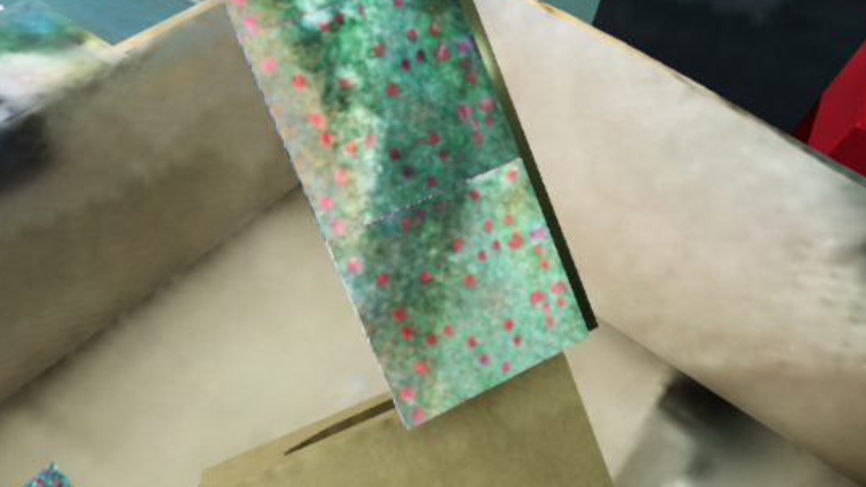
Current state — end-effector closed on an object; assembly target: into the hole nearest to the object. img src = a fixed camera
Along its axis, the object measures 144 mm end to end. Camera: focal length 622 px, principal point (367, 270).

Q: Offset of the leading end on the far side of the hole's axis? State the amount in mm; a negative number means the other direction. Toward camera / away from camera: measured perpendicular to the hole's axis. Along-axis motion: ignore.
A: -15
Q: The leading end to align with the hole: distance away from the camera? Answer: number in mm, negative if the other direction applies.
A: +15
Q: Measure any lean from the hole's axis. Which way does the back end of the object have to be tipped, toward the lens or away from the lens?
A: Away from the lens
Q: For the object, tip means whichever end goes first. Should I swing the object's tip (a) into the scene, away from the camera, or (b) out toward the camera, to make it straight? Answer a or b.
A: b
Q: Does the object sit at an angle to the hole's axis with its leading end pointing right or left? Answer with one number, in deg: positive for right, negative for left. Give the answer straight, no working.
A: +2
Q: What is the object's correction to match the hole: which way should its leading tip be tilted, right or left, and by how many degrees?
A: Left, 2 degrees
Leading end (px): (504, 375)
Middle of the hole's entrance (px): (384, 406)
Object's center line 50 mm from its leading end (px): (373, 49)
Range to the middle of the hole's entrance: 11.0 cm
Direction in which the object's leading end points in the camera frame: [0.39, 0.92, 0.11]
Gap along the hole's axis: 2 mm
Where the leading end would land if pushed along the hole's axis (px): (508, 385)
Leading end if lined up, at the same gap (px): (381, 397)
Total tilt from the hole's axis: 6°
